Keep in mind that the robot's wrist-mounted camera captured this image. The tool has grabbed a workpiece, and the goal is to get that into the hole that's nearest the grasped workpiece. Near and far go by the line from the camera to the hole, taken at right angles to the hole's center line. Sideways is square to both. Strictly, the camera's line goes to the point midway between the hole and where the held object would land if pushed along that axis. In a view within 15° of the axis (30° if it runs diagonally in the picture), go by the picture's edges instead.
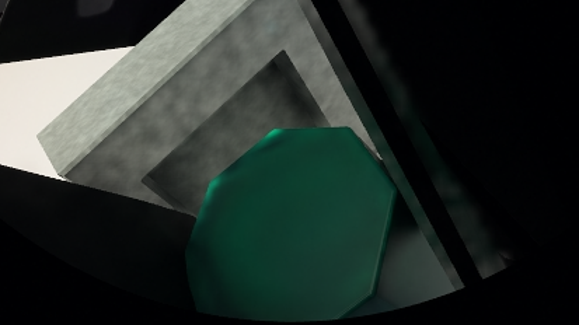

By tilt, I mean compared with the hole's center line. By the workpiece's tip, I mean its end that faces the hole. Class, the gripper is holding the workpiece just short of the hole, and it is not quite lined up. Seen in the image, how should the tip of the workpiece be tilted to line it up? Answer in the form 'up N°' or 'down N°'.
down 14°
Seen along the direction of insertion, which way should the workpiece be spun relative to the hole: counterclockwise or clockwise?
It should be spun clockwise.
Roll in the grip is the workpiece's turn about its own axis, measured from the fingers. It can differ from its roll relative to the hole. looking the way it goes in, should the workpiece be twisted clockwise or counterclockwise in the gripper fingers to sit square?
clockwise
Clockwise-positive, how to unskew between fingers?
+8°
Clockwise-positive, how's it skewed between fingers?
-8°
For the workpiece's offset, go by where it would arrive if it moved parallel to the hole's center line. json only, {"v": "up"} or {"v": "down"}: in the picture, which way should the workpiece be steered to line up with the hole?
{"v": "down"}
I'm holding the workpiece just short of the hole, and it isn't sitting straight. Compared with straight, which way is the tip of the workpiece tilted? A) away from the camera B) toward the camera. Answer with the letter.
A
